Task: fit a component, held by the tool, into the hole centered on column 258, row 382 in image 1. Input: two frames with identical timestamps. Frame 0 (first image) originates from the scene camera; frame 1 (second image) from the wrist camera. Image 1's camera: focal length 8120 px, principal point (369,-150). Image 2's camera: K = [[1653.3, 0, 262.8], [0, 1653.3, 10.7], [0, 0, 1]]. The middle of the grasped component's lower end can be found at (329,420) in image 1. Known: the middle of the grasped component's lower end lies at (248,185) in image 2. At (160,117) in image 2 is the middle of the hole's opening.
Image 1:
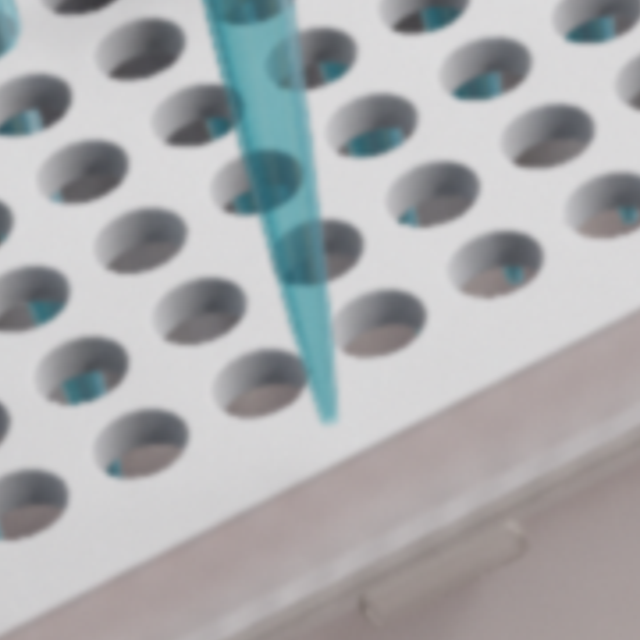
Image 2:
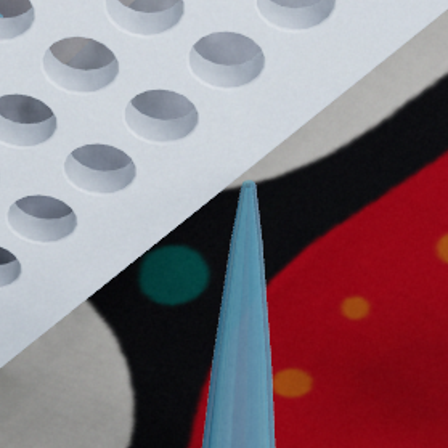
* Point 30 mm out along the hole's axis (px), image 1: (178,92)
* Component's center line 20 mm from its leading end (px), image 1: (288,209)
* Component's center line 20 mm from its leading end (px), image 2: (243,320)
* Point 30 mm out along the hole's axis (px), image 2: (137,345)
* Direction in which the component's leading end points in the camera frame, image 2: [0.02, -0.55, 0.83]
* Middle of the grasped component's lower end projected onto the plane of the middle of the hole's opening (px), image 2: (249,162)
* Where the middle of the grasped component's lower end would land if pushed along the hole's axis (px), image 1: (338,452)
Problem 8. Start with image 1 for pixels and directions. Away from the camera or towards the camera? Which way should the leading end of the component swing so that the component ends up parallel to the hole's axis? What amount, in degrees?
5 degrees away
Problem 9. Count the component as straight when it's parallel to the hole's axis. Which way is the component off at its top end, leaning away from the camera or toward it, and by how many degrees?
Away from the camera, 5°
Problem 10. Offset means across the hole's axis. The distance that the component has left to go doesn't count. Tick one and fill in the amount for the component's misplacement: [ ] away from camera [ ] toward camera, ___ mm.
Toward camera, 10.3 mm
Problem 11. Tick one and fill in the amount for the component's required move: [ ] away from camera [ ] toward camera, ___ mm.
Away from camera, 10.3 mm
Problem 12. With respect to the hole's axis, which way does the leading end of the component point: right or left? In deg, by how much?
3 degrees left
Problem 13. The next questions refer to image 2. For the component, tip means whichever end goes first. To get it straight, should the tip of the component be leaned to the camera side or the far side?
Lean it 6° to the camera side.
